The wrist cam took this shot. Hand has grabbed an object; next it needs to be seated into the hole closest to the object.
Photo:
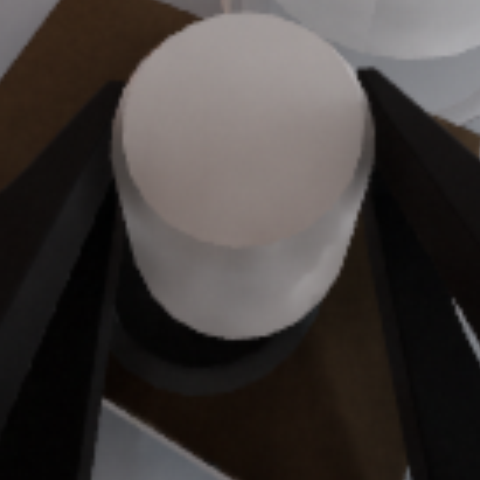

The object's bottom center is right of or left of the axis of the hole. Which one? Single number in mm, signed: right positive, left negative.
5.6

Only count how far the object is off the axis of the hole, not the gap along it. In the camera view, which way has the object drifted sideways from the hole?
To the right

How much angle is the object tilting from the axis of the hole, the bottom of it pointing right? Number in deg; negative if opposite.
0

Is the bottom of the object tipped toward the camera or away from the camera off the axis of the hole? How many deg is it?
Toward, 4 degrees

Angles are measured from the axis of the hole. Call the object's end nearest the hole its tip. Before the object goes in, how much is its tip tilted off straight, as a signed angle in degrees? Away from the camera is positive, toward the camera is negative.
-4°

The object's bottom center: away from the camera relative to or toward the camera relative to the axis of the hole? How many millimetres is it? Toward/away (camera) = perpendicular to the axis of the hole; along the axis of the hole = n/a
Away, 1.6 mm
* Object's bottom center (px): x=240, y=205
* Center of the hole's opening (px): x=206, y=234
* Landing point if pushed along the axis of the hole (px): x=239, y=224
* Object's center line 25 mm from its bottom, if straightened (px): x=243, y=144
